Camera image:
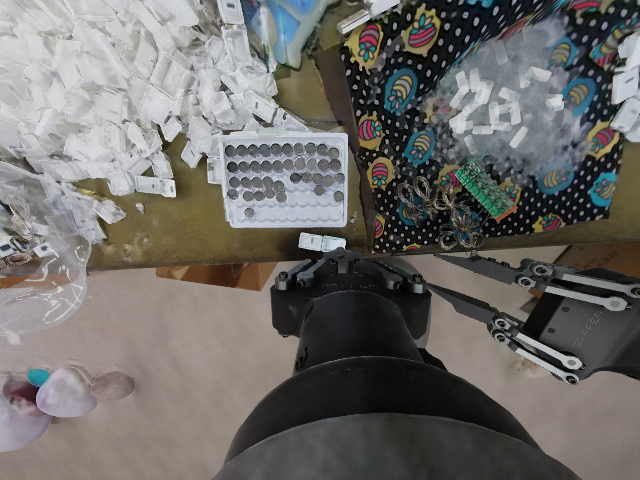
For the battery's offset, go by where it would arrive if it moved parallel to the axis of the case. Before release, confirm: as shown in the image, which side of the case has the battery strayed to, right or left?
Right

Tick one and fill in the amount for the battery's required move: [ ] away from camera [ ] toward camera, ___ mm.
Toward camera, 2.7 mm

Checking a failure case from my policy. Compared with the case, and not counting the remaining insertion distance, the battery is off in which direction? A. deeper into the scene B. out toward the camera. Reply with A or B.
A

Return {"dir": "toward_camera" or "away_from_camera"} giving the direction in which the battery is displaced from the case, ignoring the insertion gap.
{"dir": "away_from_camera"}
